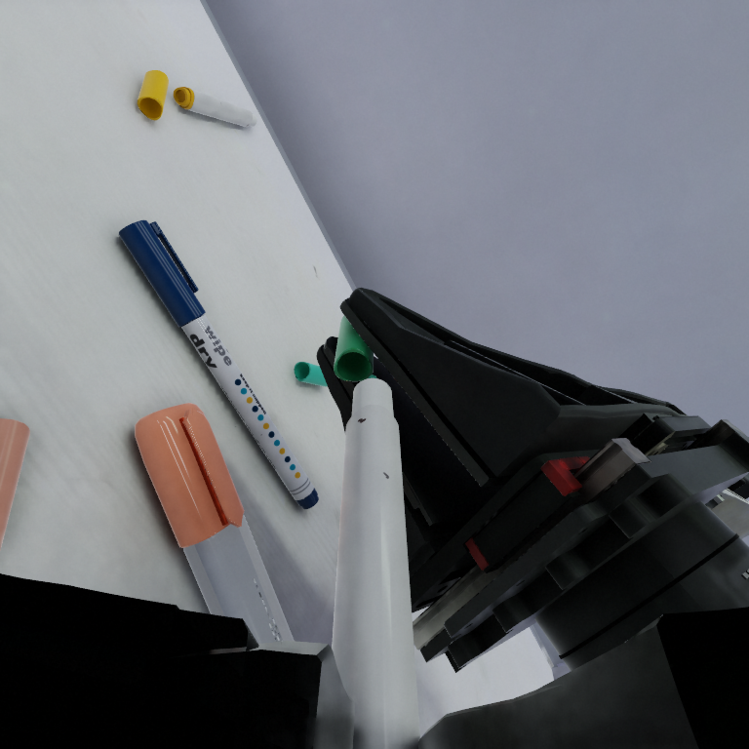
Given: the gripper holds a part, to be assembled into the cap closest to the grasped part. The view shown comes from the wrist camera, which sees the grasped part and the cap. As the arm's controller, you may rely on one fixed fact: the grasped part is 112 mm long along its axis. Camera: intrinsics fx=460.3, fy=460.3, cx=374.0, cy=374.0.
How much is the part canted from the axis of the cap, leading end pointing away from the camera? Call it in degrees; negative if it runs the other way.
-4.7
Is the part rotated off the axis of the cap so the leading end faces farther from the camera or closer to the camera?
closer
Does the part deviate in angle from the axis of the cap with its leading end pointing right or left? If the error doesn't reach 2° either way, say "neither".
neither
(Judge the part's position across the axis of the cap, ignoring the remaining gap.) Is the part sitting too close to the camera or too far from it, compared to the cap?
Too close
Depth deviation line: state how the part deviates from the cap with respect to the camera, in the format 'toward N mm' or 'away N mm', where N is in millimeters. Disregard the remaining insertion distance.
toward 9.2 mm
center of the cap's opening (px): (353, 366)
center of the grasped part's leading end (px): (372, 376)
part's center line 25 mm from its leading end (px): (372, 446)
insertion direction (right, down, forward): [0.00, -0.53, 0.85]
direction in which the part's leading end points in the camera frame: [-0.01, -0.60, 0.80]
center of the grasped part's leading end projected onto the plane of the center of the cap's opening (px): (372, 340)
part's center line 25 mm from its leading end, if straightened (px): (371, 439)
